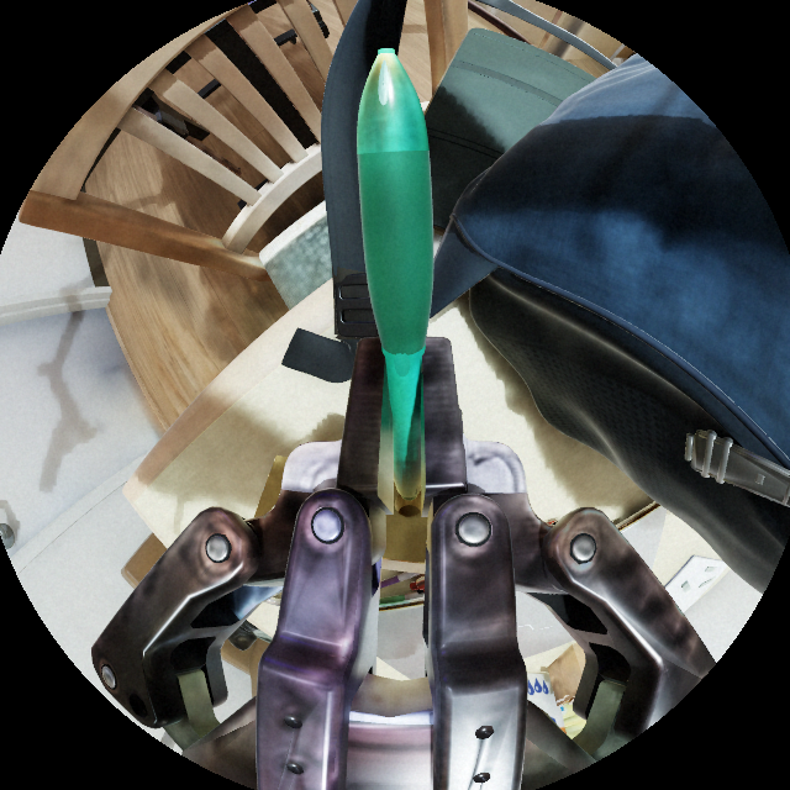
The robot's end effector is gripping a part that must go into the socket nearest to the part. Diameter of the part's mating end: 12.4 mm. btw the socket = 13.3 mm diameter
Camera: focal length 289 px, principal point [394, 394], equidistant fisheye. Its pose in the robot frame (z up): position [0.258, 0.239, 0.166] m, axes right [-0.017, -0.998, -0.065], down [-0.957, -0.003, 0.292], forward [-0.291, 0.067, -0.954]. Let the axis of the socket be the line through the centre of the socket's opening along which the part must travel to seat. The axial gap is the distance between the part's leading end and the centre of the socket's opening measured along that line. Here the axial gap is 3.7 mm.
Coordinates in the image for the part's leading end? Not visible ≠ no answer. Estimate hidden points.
[409, 493]
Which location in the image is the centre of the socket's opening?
[409, 503]
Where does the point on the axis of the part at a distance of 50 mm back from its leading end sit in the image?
[407, 434]
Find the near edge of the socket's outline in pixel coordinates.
[409, 517]
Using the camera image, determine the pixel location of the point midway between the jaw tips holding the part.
[405, 360]
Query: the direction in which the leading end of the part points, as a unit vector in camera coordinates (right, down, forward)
[0.05, 0.66, 0.75]
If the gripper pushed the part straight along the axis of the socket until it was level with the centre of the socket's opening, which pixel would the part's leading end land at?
[409, 496]
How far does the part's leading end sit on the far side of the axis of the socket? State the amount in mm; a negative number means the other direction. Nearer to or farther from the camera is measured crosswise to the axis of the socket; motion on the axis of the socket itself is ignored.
3.7
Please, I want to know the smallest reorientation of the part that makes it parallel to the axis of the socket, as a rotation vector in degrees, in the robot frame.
[0, 0, 0]
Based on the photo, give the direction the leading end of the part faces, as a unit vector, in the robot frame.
[-0.85, 0.00, -0.53]
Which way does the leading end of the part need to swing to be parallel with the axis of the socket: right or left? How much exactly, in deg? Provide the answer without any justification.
left, 0.3°
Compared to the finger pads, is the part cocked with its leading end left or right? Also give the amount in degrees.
left, 0.1°
